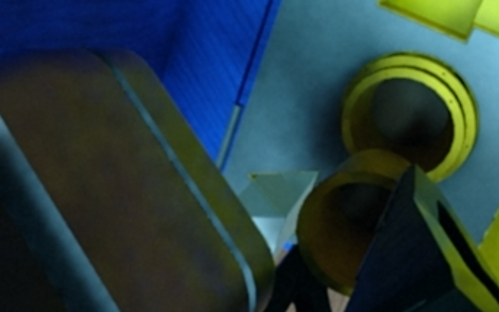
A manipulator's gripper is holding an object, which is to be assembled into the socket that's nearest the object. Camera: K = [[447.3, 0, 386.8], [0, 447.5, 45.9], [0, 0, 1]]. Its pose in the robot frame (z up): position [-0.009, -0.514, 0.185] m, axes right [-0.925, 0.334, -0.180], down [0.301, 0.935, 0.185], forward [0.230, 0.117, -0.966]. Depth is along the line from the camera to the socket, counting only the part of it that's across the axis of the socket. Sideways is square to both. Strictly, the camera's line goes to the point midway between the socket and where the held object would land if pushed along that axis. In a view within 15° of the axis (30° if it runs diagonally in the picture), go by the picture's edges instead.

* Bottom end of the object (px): [378, 192]
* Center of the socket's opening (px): [401, 128]
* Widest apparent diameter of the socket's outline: 107 px
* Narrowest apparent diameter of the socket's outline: 98 px
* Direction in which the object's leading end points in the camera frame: [0.13, -0.14, 0.98]
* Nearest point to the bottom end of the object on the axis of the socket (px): [393, 147]
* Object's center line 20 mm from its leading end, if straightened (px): [366, 222]
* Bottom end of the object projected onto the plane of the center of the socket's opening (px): [387, 168]
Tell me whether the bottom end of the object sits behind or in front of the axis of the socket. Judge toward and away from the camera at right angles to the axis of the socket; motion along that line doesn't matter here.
Behind
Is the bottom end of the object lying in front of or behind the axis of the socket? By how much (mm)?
19.0 mm behind
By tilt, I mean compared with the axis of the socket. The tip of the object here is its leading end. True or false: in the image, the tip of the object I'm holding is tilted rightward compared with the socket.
False
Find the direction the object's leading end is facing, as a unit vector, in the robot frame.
[0.06, 0.03, -1.00]
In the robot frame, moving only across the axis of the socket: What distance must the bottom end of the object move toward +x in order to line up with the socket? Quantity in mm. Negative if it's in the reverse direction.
-11.5
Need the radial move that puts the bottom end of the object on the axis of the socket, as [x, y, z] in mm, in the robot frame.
[-11.5, -15.1, 0.0]
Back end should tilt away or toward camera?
away
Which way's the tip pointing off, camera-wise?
Away from the camera.
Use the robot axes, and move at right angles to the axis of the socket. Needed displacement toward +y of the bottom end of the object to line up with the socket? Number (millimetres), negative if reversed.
-15.1
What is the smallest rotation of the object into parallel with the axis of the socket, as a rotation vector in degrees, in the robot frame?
[-1, 3, 0]
